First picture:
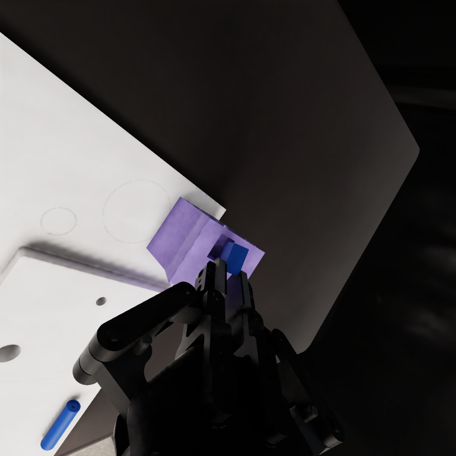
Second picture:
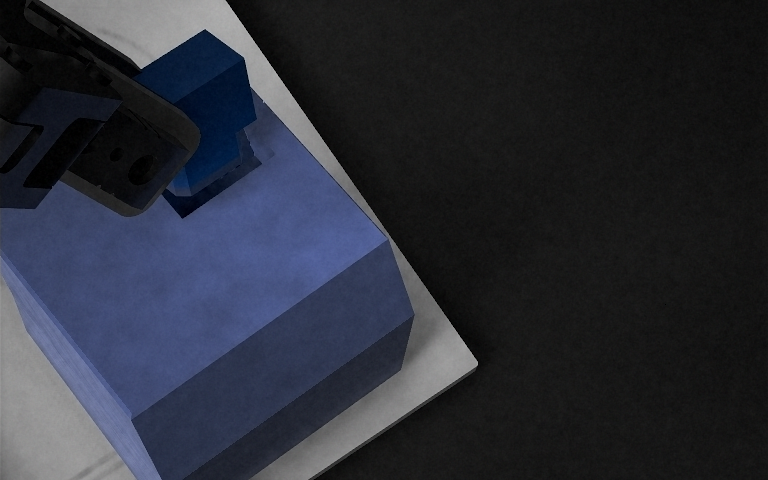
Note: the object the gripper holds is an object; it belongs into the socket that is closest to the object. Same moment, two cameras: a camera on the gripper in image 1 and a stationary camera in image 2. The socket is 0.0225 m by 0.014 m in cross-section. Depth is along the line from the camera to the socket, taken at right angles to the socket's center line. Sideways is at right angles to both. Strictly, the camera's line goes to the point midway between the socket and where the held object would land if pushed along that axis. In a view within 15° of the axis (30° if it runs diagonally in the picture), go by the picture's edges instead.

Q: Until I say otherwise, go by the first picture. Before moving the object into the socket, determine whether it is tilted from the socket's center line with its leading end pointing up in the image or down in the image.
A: Down

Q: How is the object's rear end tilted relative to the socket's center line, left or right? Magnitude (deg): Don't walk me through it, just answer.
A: Left, 1 degree

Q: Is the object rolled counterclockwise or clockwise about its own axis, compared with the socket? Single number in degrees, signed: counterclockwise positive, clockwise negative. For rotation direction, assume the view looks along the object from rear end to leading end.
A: +7

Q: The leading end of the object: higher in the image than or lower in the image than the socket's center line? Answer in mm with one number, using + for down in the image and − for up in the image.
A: +4.2

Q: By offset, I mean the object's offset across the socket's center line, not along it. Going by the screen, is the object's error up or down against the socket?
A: The error is down on the screen.

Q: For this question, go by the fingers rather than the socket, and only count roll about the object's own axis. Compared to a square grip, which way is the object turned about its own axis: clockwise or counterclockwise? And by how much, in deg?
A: Counterclockwise, 7 degrees

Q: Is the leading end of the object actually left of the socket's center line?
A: No

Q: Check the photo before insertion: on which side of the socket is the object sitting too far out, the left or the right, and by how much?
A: The right, 1.6 mm
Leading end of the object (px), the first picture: [224, 255]
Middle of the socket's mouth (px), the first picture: [221, 249]
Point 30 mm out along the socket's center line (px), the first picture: [234, 261]
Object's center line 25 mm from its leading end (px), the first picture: [235, 259]
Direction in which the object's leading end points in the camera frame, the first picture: [-0.32, -0.01, 0.95]
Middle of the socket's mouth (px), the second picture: [210, 164]
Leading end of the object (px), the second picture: [203, 169]
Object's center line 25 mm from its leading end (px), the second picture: [182, 74]
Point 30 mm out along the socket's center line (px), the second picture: [172, 75]
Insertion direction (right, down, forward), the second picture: [0.19, 0.54, 0.82]
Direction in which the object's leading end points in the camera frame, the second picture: [0.12, 0.70, 0.70]
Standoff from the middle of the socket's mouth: 4.9 mm
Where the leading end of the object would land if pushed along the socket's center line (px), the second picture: [209, 183]
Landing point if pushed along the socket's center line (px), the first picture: [222, 253]
